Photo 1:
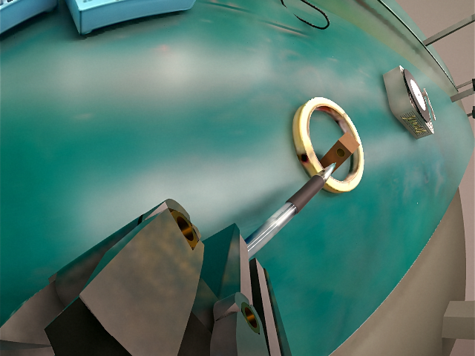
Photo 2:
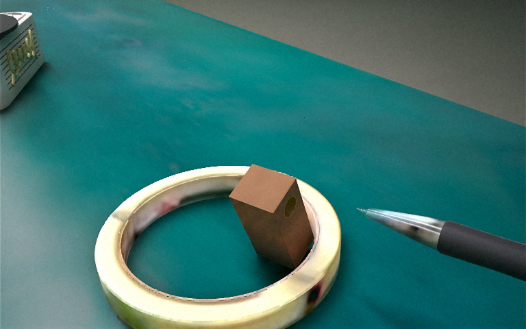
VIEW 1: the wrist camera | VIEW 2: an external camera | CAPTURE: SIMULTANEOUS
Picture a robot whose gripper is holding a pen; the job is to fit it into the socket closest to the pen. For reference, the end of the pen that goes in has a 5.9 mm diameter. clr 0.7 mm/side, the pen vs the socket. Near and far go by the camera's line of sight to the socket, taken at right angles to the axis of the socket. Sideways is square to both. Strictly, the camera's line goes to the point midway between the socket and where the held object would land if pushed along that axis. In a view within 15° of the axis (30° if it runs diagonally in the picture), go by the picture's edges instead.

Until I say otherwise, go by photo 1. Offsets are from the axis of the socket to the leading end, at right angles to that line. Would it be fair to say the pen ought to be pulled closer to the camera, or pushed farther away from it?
pushed

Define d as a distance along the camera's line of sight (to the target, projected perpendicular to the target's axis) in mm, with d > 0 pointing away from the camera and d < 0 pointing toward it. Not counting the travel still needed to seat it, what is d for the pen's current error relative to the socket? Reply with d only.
-8.3

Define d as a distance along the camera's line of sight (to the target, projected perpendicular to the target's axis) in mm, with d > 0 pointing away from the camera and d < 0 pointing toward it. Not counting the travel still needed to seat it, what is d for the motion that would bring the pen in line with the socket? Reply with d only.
8.3
